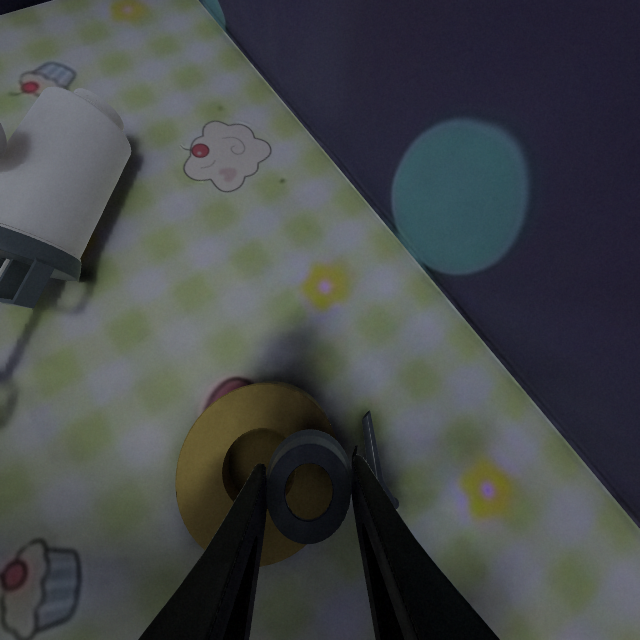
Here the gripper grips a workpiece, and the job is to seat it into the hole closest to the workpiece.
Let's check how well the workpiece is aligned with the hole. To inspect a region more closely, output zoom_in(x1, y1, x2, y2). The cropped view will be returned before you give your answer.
zoom_in(170, 290, 480, 600)
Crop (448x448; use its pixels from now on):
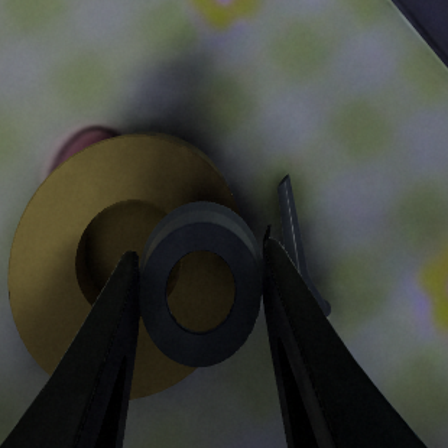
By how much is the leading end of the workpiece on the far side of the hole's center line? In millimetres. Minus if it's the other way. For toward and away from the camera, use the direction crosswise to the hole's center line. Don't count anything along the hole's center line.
-10.2
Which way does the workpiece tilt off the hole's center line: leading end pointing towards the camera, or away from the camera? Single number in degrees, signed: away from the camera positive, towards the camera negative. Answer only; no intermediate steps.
5
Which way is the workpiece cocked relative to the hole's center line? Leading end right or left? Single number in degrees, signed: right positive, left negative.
2
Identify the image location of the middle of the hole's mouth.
(129, 257)
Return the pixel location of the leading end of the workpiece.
(201, 268)
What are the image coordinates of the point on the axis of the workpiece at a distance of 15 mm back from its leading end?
(200, 290)
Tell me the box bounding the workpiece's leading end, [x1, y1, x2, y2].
[139, 201, 261, 345]
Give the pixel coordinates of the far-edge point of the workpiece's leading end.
(185, 343)
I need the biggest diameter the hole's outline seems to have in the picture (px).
121 px
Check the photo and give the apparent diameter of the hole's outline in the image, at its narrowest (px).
105 px
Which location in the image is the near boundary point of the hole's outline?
(144, 201)
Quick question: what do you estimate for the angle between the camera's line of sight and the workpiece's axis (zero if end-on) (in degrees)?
17 degrees
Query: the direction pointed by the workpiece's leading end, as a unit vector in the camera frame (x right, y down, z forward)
[-0.04, 0.32, 0.95]
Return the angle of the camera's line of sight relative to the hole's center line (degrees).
23 degrees
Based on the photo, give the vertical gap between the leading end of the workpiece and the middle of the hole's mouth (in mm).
20.6 mm
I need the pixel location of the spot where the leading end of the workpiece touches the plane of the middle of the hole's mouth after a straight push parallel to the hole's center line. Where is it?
(200, 241)
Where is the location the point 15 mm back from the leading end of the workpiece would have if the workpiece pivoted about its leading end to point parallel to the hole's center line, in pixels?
(201, 297)
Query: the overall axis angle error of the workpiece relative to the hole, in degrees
6 degrees
